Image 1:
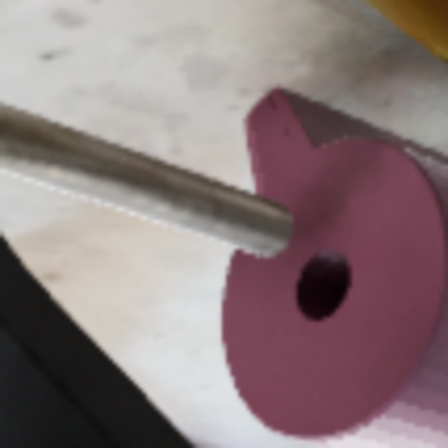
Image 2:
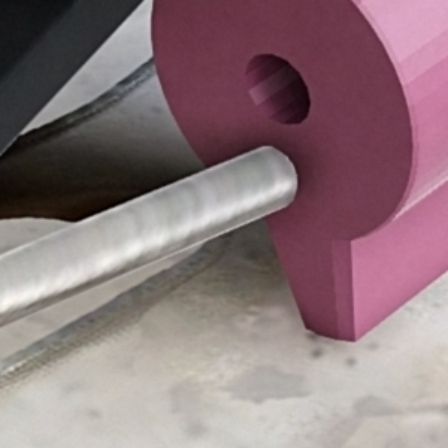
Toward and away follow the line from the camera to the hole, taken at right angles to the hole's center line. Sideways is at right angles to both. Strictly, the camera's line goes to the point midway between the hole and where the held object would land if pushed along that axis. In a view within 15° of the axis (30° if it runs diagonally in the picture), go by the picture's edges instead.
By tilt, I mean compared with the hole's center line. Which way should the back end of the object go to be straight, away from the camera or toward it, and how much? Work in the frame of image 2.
Toward the camera, 2 degrees.
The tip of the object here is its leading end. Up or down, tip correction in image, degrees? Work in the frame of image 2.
Up 11°
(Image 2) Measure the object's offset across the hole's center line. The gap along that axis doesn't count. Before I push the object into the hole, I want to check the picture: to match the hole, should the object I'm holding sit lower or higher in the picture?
higher
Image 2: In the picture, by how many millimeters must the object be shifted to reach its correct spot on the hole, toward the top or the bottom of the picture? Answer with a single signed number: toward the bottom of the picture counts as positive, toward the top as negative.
-8 mm
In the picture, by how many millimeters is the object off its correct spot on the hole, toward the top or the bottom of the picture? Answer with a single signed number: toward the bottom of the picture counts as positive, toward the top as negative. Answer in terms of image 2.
+8 mm
